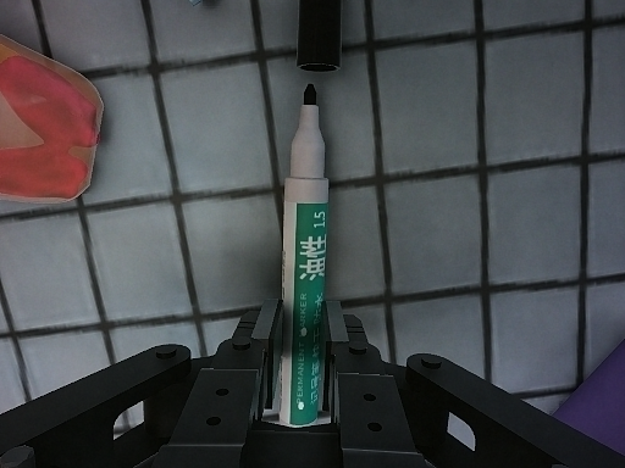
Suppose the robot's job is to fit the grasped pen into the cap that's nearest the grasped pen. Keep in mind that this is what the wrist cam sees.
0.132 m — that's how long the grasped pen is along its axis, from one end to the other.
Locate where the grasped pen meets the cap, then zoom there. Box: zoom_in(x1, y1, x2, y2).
zoom_in(240, 30, 380, 170)
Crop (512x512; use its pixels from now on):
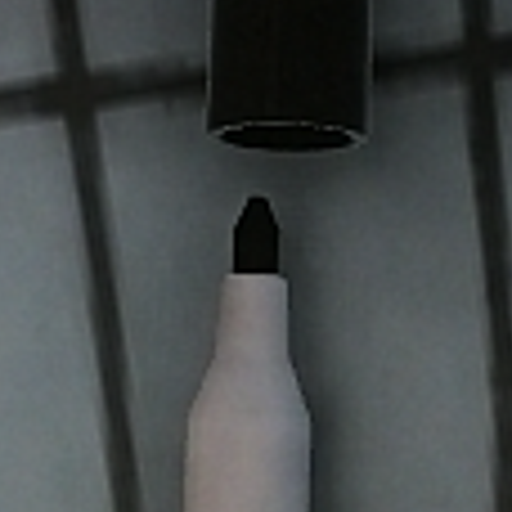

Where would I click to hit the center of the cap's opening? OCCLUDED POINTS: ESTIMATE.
[286, 138]

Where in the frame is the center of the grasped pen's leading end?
[257, 197]

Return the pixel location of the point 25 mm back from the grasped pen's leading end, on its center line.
[247, 475]

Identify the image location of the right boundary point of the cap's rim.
[352, 140]

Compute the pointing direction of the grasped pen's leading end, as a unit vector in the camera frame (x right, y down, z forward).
[0.04, -0.98, -0.18]

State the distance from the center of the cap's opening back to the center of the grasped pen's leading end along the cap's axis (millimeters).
5.5 mm

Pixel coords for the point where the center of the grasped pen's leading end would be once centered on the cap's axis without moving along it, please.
[285, 201]

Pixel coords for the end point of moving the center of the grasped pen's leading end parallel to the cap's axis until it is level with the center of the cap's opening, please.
[259, 132]
